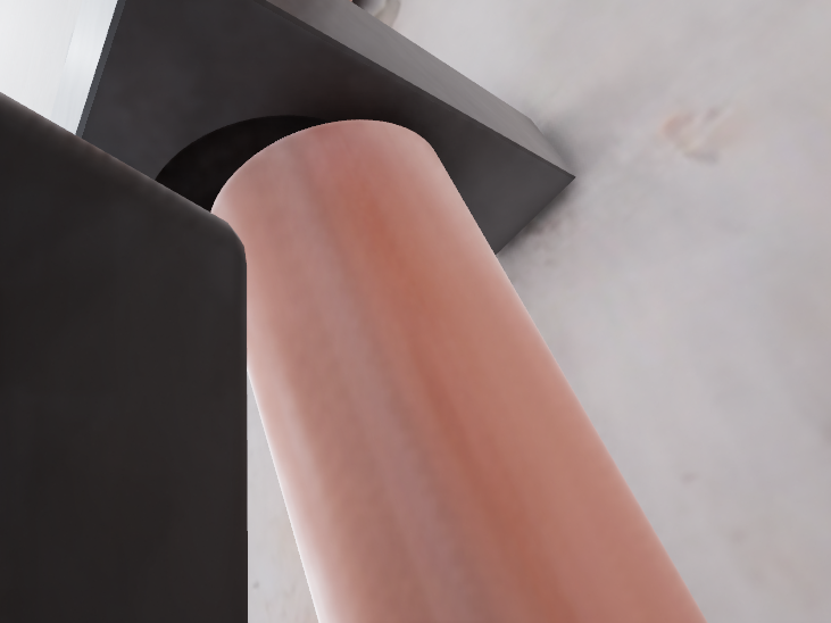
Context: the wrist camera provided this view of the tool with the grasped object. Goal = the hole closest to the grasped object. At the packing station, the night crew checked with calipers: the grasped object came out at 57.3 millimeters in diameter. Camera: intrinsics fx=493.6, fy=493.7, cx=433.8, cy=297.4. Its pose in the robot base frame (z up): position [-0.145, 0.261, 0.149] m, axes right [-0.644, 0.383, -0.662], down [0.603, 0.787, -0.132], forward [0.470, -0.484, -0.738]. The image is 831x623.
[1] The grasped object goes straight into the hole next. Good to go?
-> Not yet. Swing the grasped object's back end 4.8° nearer to the camera, pivoting on its leading end. Shift the grasped object 12.5 mm to the left and 4.2 mm further from the camera. Then guide it straight in.
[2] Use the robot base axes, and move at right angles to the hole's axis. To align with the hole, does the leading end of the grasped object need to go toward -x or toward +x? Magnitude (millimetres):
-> +x, 11.9 mm
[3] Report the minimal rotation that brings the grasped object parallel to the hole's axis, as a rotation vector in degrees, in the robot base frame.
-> [4, 0, 2]
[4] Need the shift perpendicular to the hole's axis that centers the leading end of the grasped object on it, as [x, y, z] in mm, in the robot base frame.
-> [11.9, 0.0, 5.7]
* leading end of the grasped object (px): (334, 214)
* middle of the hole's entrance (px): (282, 220)
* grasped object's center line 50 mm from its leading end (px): (413, 399)
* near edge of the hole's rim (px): (239, 121)
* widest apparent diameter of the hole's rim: 254 px
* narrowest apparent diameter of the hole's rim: 175 px
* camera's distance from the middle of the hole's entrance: 13.3 cm
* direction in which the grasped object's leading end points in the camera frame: [-0.40, -0.82, 0.41]
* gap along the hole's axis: 7.2 mm
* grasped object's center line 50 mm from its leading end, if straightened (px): (407, 394)
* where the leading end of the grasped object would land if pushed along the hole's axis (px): (326, 194)
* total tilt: 5.0°
